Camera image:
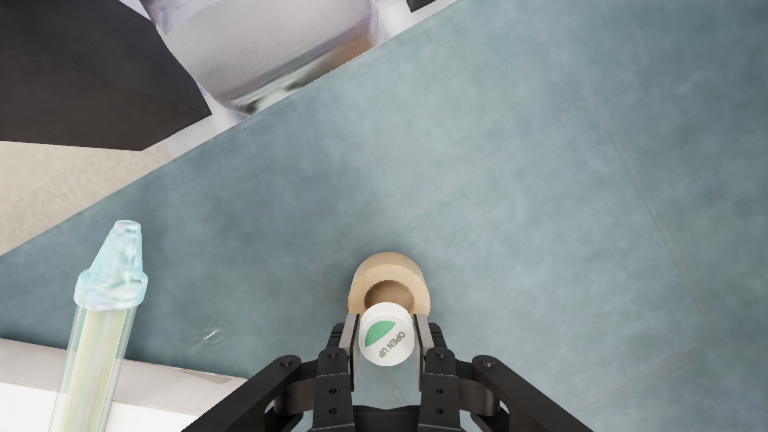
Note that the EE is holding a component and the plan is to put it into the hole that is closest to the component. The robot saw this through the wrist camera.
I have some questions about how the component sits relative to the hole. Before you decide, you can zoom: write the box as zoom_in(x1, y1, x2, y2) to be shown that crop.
zoom_in(320, 240, 450, 370)
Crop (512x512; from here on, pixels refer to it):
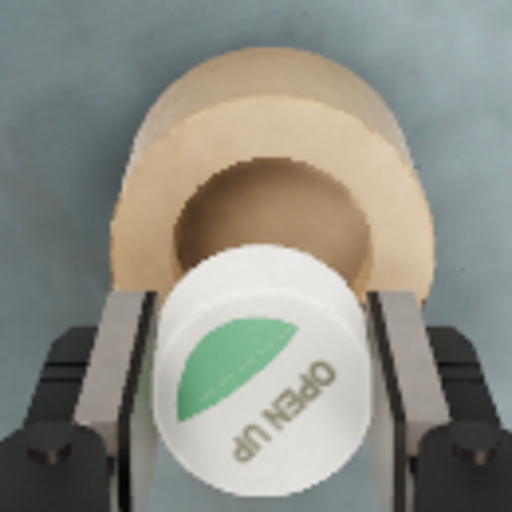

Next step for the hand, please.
Shift the component 2 mm to the right and 6 mm nearer to the camera. Then push it straight in.
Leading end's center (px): [261, 346]
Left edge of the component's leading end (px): [154, 348]
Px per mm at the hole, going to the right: 6.3
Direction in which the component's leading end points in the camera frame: [-0.01, -0.14, 0.99]
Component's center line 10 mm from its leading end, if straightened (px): [262, 381]
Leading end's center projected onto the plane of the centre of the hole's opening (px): [261, 292]
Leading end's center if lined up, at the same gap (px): [273, 305]
